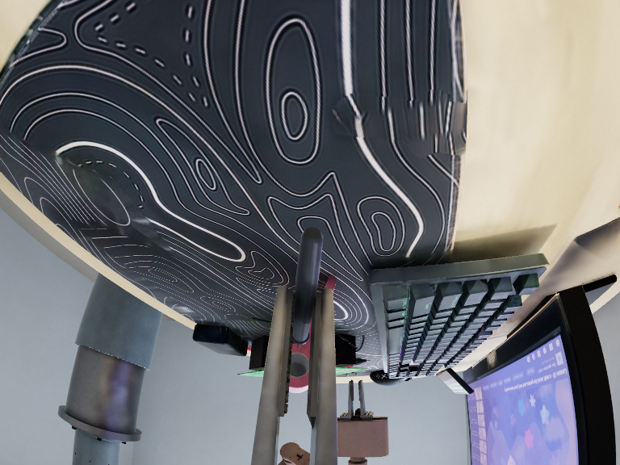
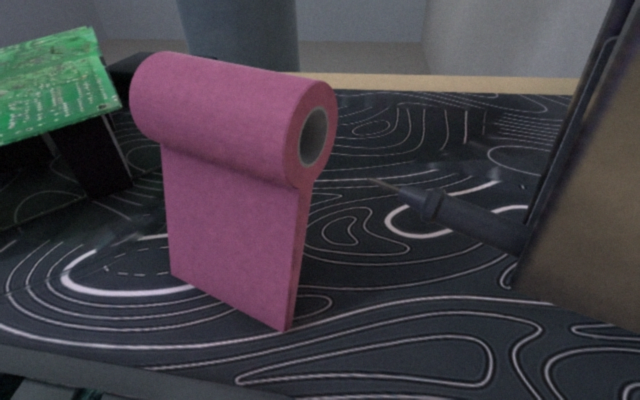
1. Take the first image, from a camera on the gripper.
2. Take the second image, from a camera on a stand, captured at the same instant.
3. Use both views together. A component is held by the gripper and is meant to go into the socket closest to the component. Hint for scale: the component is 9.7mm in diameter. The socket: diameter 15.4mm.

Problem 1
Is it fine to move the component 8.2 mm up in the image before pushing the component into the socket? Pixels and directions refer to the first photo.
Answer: Not yet. That move goes the wrong way. Swing the component's tail end 7° down in the image, pivoting on its leading end. Move the component 8.2 mm down in the image. Then push it straight in.
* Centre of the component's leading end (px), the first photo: (298, 347)
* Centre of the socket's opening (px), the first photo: (296, 365)
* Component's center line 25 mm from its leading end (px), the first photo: (300, 331)
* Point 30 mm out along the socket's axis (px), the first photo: (297, 356)
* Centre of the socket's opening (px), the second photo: (314, 137)
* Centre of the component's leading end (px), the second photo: (366, 177)
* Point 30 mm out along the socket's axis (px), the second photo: (420, 165)
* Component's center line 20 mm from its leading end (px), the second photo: (436, 206)
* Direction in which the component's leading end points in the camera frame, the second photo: [-0.87, -0.39, 0.30]
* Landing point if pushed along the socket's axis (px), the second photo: (314, 162)
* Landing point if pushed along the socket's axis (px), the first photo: (298, 353)
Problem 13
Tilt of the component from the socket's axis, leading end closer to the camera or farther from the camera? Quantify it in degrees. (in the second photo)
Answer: 4° closer
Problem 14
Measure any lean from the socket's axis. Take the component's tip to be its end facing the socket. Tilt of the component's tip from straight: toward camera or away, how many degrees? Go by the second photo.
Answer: Toward, 4°
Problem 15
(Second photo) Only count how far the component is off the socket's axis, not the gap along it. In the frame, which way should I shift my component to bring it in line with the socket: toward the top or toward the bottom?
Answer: top
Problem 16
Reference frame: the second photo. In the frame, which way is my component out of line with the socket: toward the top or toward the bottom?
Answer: bottom
